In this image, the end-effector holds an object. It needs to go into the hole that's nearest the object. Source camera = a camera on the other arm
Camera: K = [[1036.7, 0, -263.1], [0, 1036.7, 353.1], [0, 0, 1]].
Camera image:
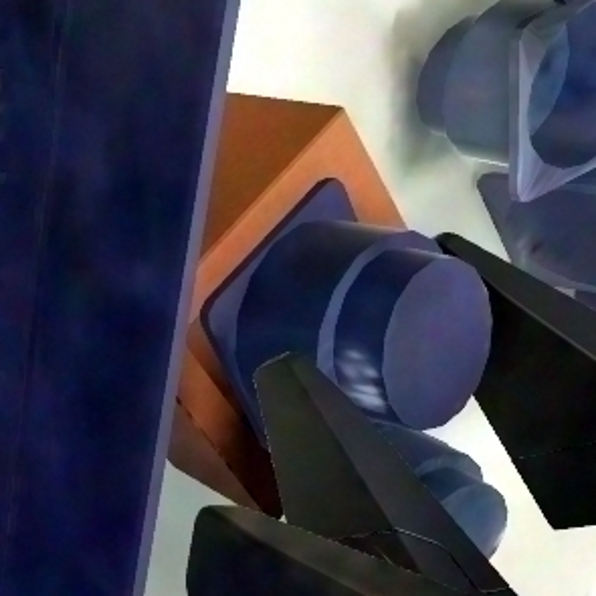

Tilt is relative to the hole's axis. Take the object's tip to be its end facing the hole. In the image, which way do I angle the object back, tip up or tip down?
Tip up
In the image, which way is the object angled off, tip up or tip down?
Tip down
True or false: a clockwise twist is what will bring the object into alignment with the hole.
False
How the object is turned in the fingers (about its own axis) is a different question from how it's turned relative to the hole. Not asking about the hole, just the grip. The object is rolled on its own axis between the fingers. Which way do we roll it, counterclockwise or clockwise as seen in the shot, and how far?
Clockwise, 11°
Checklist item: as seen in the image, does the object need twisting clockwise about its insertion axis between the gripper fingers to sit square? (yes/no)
Yes
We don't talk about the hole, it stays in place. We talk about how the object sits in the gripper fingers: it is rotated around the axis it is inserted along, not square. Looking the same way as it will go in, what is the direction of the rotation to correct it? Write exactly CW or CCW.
CW
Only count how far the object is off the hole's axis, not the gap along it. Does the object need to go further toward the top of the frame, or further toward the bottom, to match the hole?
Further toward the bottom
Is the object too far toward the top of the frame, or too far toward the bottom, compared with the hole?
Too far toward the top
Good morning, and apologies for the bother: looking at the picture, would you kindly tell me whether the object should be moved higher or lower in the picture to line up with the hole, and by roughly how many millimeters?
Lower, by 1.6 mm
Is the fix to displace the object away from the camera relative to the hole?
Yes
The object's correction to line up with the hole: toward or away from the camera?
Away
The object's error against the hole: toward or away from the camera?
Toward
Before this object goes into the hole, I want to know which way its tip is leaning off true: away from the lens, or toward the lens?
Toward the lens
